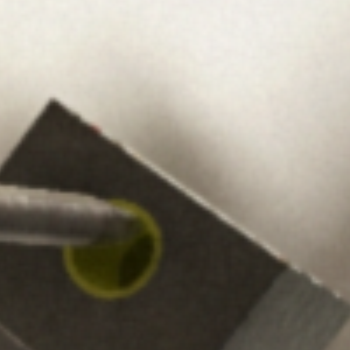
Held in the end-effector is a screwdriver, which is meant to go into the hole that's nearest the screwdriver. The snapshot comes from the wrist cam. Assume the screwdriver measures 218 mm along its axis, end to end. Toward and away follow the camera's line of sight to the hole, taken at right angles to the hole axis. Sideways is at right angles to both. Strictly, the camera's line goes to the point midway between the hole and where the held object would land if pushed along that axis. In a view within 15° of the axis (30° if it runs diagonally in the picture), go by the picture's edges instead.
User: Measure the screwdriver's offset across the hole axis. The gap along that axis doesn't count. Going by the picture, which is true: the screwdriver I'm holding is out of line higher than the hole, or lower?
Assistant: higher
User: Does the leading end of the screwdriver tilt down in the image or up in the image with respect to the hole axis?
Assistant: up
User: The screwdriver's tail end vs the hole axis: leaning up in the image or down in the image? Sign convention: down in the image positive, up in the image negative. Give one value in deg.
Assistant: +10
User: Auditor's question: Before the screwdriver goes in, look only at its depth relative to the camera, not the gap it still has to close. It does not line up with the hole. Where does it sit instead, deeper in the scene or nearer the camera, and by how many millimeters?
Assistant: Nearer the camera, 1.9 mm
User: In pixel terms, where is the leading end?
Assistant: (140, 226)
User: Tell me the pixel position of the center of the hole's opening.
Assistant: (112, 249)
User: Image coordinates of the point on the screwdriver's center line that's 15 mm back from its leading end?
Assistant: (83, 221)
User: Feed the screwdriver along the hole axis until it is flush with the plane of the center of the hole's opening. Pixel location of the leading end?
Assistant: (142, 227)
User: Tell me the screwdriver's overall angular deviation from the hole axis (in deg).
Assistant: 10
